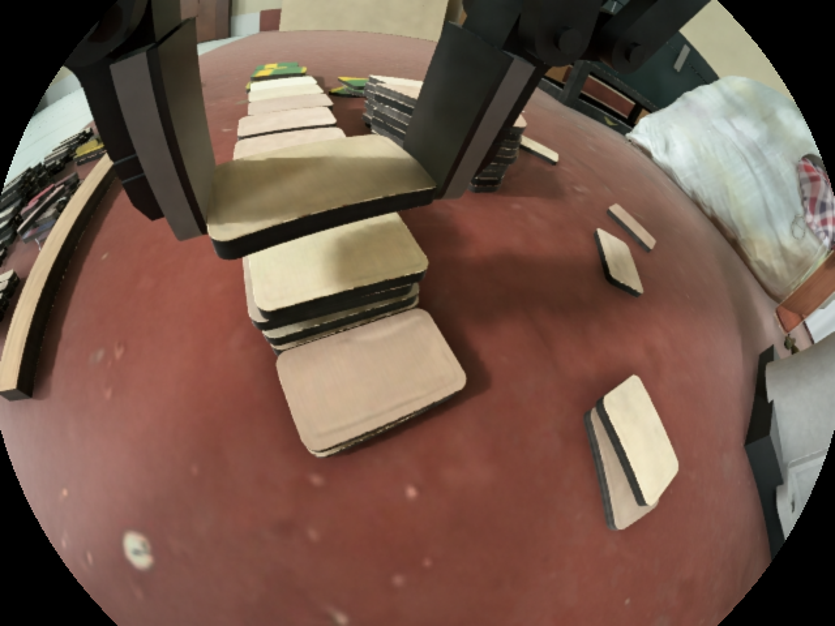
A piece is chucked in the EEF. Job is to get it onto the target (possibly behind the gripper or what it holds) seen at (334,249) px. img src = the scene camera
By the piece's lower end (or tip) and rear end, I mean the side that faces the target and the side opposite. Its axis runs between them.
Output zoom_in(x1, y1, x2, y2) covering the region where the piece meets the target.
zoom_in(130, 120, 480, 470)
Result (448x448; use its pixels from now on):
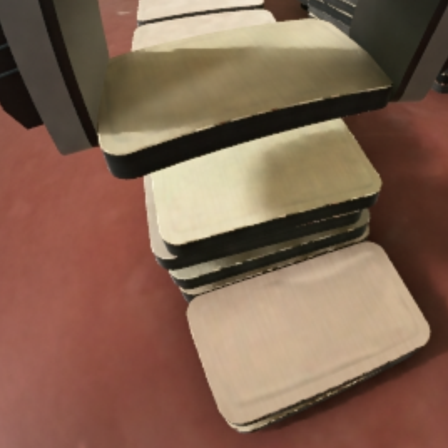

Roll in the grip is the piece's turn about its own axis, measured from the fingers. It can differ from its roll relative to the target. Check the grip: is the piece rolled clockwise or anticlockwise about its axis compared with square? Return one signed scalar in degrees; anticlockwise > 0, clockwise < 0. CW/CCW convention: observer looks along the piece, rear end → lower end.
10

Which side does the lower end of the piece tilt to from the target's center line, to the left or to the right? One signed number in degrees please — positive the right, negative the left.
-1
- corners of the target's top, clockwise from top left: (147, 148), (337, 110), (390, 190), (161, 250)

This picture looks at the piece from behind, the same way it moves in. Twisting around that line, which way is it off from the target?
Counterclockwise.

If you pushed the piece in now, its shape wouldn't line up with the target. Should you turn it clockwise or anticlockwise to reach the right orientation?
Turn it clockwise.

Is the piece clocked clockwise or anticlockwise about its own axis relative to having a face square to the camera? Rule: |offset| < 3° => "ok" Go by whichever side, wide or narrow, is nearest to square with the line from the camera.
anticlockwise

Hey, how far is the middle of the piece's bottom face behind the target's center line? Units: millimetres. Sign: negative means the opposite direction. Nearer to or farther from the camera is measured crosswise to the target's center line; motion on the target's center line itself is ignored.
-2.5

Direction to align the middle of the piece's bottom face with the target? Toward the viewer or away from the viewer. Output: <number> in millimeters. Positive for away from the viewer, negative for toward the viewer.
2.5
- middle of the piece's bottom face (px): (238, 88)

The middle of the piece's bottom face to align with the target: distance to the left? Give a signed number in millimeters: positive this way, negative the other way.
-4.4
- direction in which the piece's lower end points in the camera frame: [-0.22, 0.56, 0.80]
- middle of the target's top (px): (261, 166)
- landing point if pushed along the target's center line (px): (241, 175)
